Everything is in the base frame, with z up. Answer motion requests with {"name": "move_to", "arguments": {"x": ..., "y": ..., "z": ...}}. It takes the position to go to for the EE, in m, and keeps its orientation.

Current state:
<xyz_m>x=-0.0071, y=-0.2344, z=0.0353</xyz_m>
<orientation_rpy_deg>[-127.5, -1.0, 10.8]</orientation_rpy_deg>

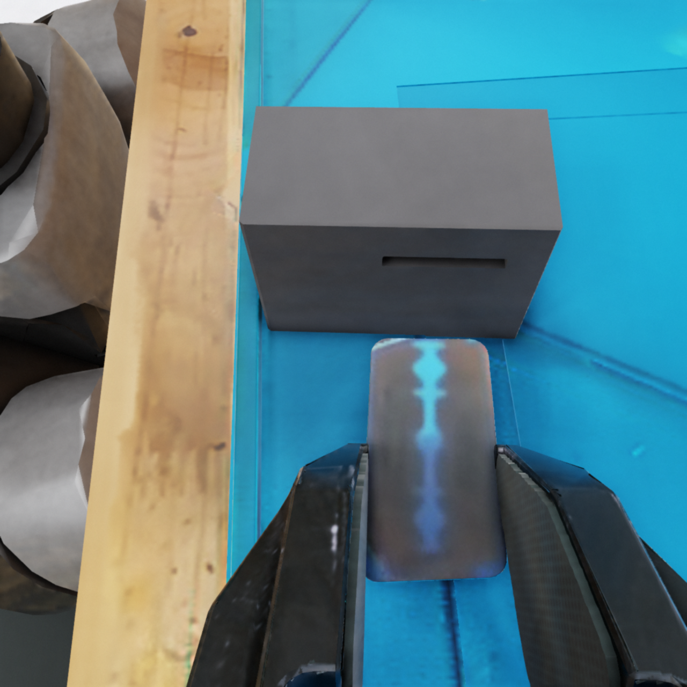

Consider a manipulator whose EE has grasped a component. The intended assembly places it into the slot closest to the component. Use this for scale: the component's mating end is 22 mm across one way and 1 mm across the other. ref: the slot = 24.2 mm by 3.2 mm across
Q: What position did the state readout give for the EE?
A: x=-0.0071, y=-0.2344, z=0.0353
